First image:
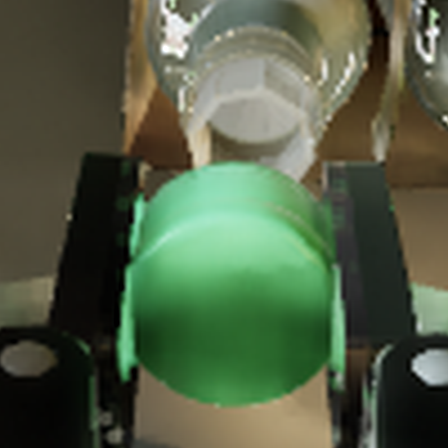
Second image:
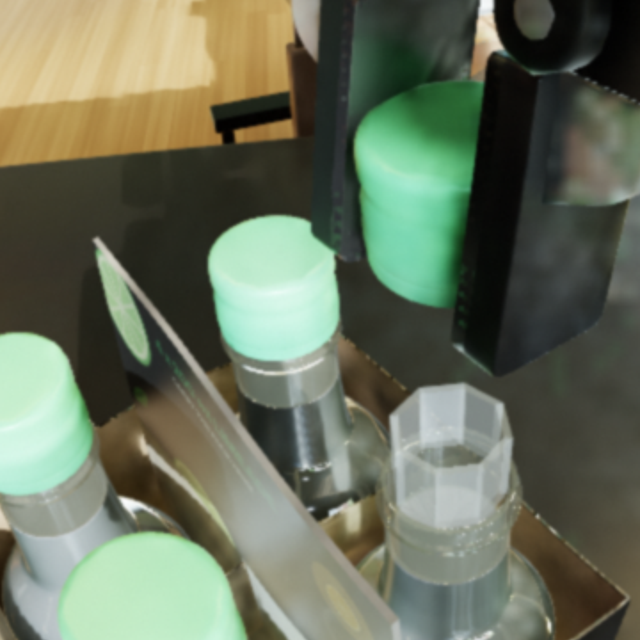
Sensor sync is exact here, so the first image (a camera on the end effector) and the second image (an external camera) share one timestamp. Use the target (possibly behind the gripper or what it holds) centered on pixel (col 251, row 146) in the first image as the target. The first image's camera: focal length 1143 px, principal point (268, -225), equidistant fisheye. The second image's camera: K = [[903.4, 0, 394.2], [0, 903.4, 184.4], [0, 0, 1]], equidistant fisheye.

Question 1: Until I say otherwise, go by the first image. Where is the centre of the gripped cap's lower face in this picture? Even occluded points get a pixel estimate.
(234, 253)

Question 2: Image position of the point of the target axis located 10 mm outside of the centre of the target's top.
(250, 170)

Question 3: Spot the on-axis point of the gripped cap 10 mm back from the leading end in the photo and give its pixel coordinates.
(233, 285)

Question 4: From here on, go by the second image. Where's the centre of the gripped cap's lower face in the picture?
(461, 245)

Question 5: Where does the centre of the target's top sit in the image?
(450, 427)

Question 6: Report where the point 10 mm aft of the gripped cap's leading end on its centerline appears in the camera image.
(458, 183)

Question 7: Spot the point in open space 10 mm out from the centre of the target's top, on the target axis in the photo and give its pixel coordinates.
(451, 385)

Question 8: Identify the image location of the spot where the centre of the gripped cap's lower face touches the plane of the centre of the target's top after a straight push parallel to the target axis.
(456, 432)

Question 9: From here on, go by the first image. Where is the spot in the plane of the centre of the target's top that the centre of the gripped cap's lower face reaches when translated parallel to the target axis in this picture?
(242, 145)

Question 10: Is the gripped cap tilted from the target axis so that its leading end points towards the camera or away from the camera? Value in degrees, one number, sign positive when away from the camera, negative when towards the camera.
+3

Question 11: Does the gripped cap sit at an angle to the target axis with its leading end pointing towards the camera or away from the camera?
away

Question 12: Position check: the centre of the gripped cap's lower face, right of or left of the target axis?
left

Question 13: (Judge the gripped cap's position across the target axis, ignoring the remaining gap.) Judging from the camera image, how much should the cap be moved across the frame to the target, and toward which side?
1.5 mm toward the right

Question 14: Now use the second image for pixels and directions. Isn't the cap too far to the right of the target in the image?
Yes

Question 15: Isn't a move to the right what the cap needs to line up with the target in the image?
No
